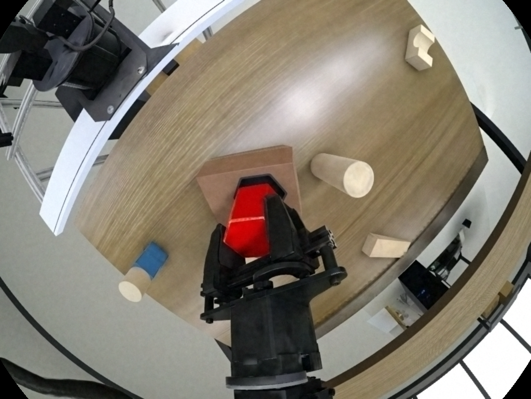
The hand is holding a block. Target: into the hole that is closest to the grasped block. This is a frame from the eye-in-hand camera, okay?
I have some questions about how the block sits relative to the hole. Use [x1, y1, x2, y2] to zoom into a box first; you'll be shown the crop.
[190, 140, 320, 270]
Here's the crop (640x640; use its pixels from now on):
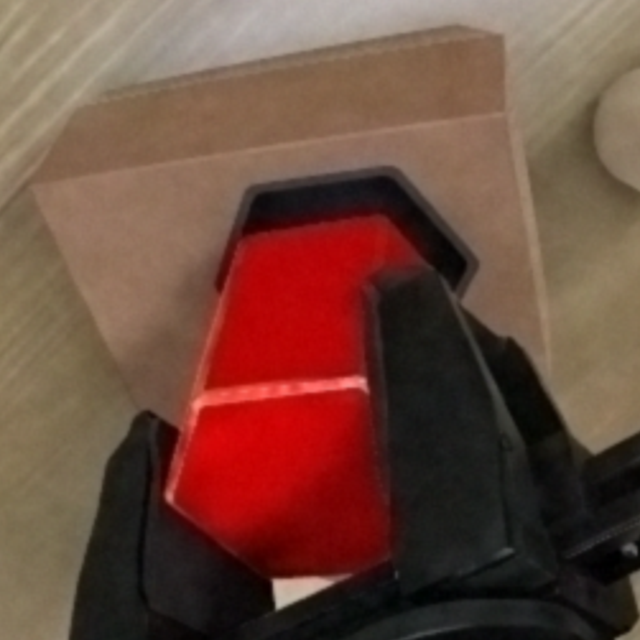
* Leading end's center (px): [335, 318]
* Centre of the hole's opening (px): [344, 275]
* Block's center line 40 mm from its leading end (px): [307, 493]
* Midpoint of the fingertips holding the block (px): [308, 377]
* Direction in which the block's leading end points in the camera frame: [0.07, -0.57, 0.82]
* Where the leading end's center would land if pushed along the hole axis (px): [345, 264]

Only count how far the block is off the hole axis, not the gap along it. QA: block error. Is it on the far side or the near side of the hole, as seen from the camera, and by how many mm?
Near side, 2 mm

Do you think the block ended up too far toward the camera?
Yes

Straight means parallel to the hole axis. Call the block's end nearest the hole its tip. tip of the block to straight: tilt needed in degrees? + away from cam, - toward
-5°

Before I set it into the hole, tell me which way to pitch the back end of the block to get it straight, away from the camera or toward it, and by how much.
Away from the camera by 5°
